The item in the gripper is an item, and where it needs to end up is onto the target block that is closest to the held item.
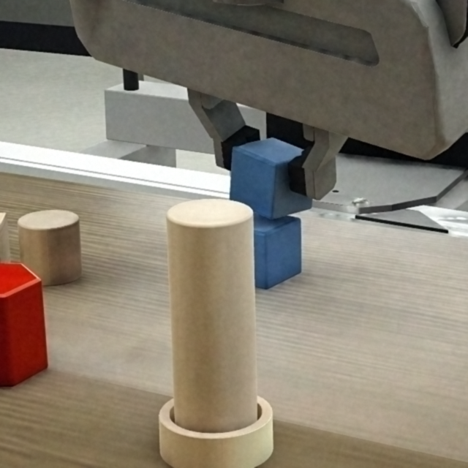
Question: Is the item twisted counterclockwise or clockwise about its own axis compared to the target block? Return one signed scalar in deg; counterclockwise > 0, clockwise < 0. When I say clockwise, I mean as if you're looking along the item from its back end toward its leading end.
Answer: -9
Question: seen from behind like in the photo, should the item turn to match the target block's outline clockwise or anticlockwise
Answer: anticlockwise
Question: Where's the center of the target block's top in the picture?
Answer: (259, 219)
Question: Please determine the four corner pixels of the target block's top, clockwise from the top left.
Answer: (216, 223), (253, 207), (302, 216), (265, 233)
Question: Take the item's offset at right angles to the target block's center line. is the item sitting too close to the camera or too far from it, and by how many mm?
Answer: too far from the camera, 8 mm
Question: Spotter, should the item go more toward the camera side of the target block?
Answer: Yes
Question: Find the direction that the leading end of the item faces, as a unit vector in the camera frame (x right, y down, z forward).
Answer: [-0.09, 0.92, 0.37]
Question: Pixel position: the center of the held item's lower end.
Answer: (270, 205)
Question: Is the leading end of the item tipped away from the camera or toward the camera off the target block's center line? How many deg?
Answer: Away, 3°
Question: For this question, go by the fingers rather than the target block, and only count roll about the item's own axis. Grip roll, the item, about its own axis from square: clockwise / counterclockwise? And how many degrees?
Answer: Clockwise, 9°
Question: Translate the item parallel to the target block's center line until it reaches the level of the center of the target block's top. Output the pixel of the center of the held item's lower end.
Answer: (270, 214)
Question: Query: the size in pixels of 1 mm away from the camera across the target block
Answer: 0.7
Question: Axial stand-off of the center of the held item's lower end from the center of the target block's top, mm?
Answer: 5 mm
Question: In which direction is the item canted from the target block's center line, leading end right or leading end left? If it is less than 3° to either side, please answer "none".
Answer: Left
